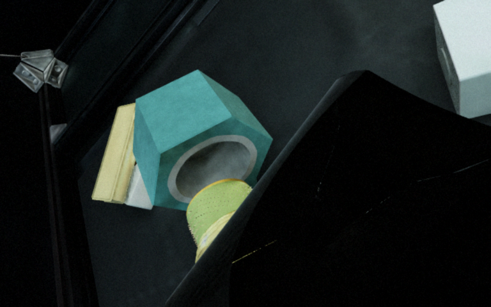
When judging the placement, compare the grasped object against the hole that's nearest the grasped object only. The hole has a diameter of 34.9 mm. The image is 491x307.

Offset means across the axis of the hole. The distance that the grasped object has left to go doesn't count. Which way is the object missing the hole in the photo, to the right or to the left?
It's missing it to the left.
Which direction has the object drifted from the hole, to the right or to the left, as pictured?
It has drifted to the left.
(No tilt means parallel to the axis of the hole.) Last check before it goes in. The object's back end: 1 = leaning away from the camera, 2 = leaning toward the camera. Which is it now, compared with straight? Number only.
2
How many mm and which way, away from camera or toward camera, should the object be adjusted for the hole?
11.3 mm away from the camera.
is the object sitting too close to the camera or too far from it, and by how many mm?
too close to the camera, 11.3 mm
